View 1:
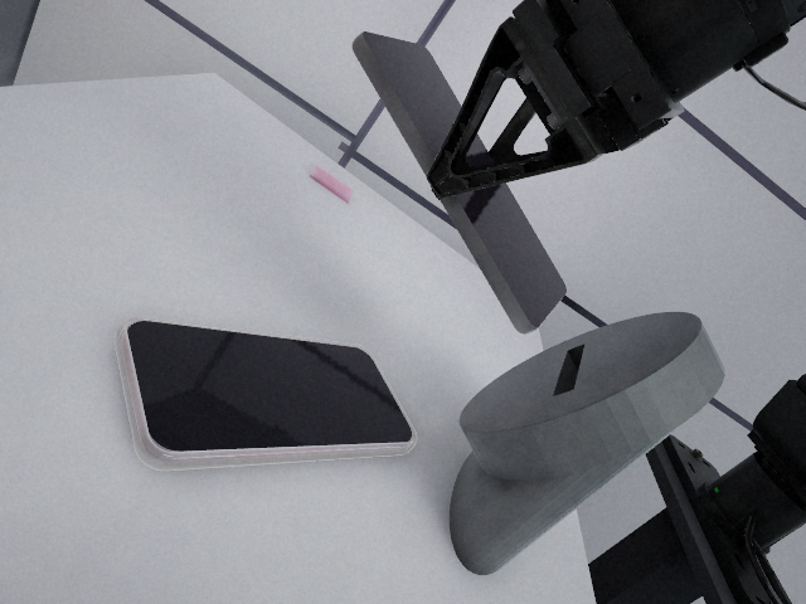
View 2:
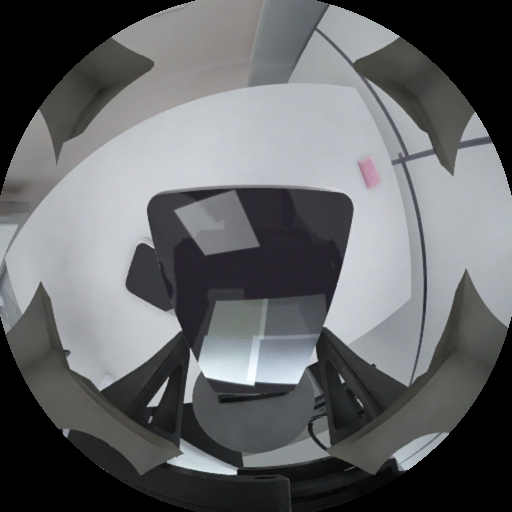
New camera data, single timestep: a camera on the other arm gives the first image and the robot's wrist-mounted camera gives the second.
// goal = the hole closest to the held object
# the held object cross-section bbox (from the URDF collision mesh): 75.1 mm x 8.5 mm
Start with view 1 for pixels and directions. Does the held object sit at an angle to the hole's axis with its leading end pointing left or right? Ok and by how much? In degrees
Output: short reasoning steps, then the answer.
Leading end at (547, 313)
50 mm back along its center line: (500, 232)
If it were straight, that would be at (505, 230)
The difference has a component of 5.8 px left
At about 1.91 px/mm, that's 5.8 / 1.91 = 3.0 mm
Its back end leans asin(3.0 / 50) = 3° that way, so its leading end points right
So: right, 3°
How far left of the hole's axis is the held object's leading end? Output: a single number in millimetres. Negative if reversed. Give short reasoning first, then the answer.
Leading end at (547, 313), hole at (570, 367)
Gap along the axis ≈ 32.3 mm
Pushed straight in, it lands at (574, 366)
Its miss has a component of 3.9 px right
Scale that way ≈ 1.9 px/mm
Offset = 3.9 / 1.9 = 2.1 mm
So: -2.1
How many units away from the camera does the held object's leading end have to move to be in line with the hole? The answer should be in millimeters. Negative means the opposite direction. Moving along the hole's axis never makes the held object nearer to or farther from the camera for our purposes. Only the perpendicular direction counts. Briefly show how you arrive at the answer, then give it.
View 1: leading end at (547, 313), hole at (570, 367)
View 2: leading end at (253, 390), hole at (253, 395)
Let g be the gap along the axis, d the offset away from view 1's camera, and s the offset to the right in view 1
s ≈ 2.0 mm
In view 1 it looks 30.9 mm out along the axis: 0.97 g + 0.26 d = 30.9
In view 2 it looks -0.1 mm across the axis (right is positive): 0.91 d + 0.41 s = -0.1
Solving: g = 32.1 mm, d = -1.0 mm
So: 1.0
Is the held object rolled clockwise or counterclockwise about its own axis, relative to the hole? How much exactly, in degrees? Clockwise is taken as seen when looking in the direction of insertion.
clockwise, 8°
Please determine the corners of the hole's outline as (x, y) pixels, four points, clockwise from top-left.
(567, 350), (585, 343), (573, 389), (552, 397)
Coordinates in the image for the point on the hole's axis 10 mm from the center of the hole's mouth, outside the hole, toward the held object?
(562, 351)
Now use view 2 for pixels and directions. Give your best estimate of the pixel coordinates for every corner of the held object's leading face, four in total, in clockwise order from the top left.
(217, 384), (290, 384), (291, 391), (216, 392)
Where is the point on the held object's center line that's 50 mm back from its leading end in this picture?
(253, 368)
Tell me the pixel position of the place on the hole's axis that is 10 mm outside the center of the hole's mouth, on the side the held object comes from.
(253, 393)
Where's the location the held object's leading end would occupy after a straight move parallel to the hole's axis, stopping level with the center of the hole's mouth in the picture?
(253, 397)
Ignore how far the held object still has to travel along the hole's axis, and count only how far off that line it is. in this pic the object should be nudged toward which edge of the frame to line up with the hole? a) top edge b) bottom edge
a
